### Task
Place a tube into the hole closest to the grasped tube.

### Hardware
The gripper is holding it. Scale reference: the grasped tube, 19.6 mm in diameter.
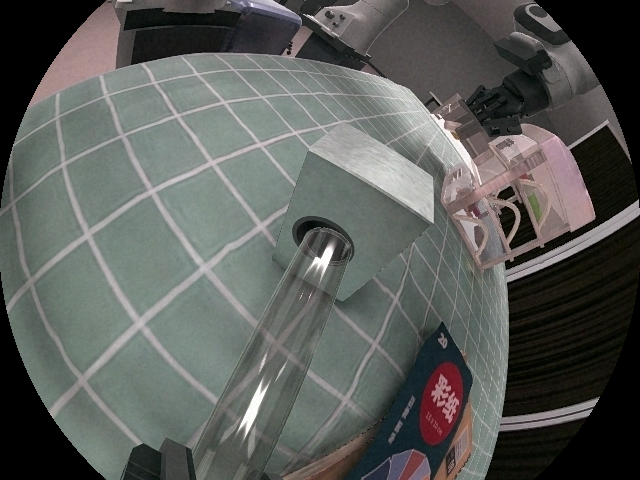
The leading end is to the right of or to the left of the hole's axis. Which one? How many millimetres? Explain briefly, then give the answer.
Leading end at (327, 246), hole at (322, 243)
Gap along the axis ≈ 1.4 mm
Pushed straight in, it lands at (329, 243)
Its miss has a component of 6.3 px to the right
Scale that way ≈ 2.55 px/mm
Offset = 6.3 / 2.55 = 2.5 mm
Answer: 2.5 mm right
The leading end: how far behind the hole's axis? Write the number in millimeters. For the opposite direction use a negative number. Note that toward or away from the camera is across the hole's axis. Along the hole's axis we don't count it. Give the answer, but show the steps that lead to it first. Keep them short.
Leading end at (327, 246), hole at (322, 243)
Gap along the axis ≈ 1.4 mm
Pushed straight in, it lands at (329, 243)
Its miss has a component of 3.0 px toward the viewer
Scale that way ≈ 1.62 px/mm
Offset = 3.0 / 1.62 = 1.9 mm
Answer: -1.9
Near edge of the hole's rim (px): (331, 225)
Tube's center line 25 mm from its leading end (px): (303, 300)
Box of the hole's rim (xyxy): [296, 220, 349, 263]
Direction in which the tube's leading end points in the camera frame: [0.33, -0.69, 0.65]
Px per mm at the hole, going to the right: 2.5
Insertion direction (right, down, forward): [0.39, -0.66, 0.64]
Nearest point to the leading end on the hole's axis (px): (320, 245)
